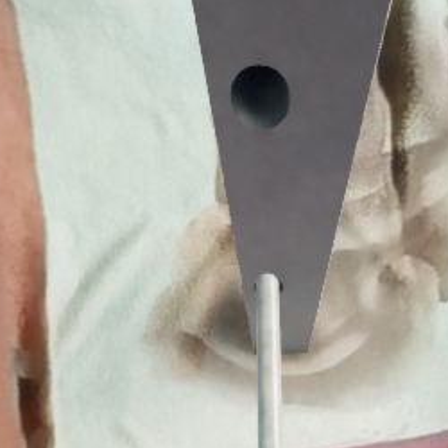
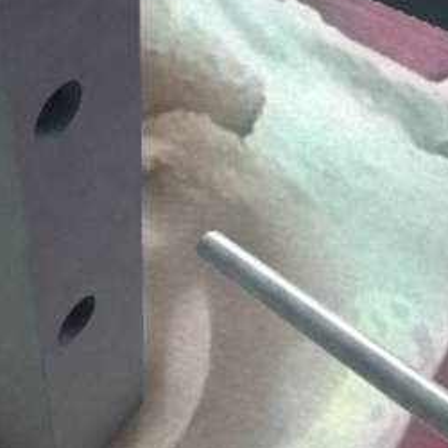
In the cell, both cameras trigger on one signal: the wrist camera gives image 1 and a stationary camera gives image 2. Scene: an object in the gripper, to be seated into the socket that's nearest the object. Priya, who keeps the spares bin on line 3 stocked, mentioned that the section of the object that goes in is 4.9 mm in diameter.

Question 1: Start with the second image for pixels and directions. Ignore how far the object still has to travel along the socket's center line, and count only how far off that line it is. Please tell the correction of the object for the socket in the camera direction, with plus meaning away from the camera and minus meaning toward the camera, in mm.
-8.1 mm
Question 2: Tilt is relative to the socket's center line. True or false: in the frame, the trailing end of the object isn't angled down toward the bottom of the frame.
False
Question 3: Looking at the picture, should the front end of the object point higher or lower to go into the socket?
lower
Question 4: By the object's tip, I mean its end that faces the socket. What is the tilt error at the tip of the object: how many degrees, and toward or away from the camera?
4° toward the camera
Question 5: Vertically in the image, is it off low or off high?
Low
